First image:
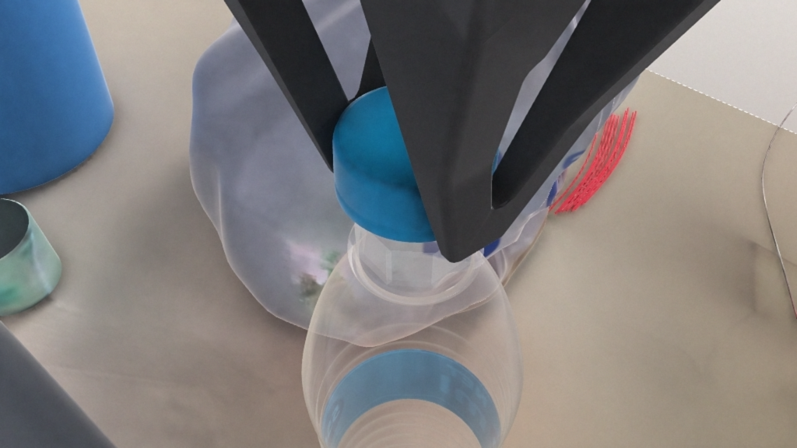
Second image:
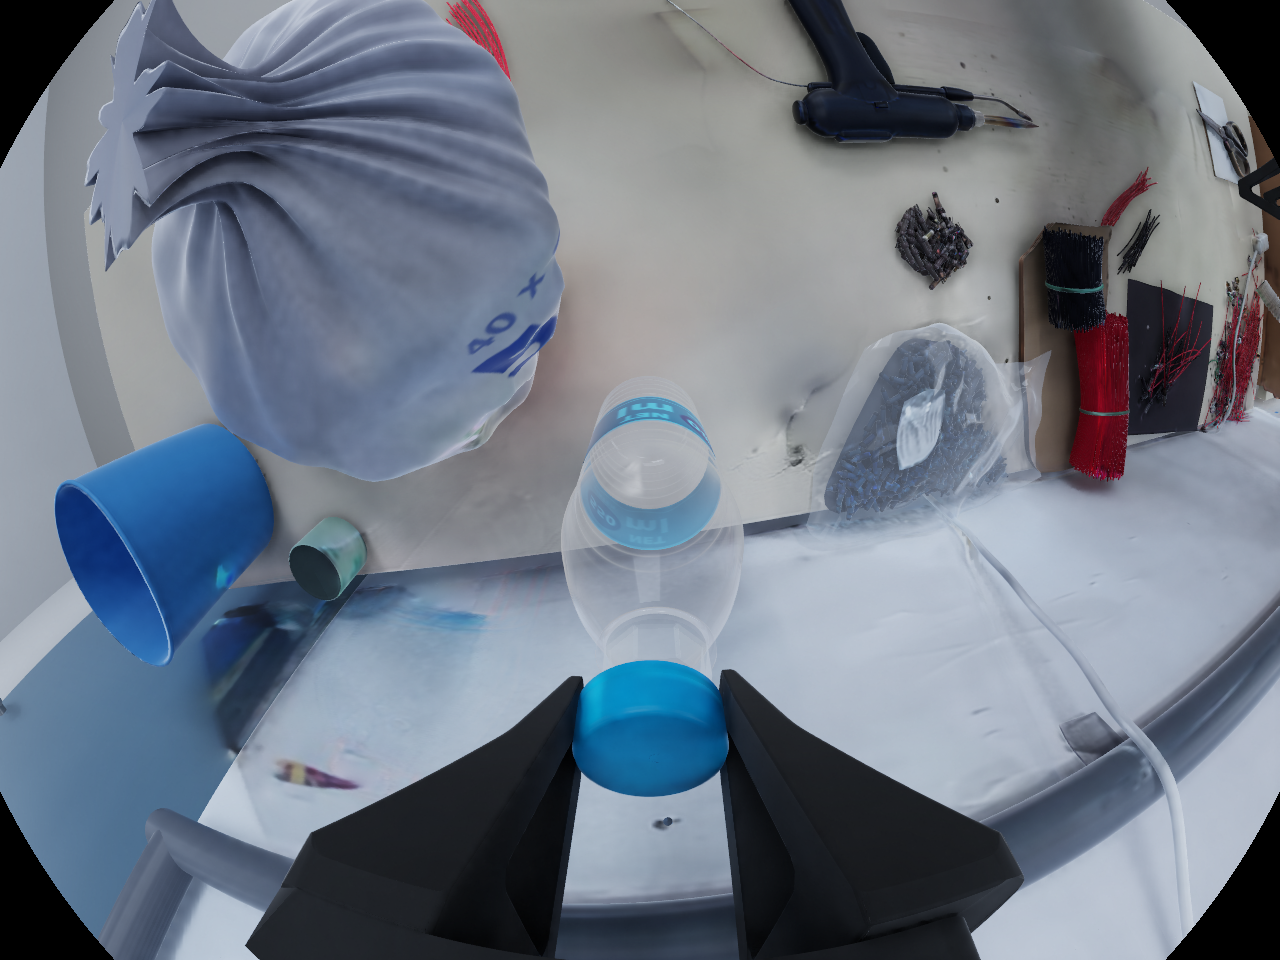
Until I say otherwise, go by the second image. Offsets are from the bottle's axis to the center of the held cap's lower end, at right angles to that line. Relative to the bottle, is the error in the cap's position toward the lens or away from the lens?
Toward the lens

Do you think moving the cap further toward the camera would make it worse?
Yes

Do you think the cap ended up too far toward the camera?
Yes

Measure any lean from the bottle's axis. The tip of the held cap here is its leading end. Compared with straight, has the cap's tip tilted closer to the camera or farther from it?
Farther from the camera.

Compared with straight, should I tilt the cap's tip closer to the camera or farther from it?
Closer to the camera.

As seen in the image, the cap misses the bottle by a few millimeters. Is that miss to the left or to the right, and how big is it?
To the left, 2 mm
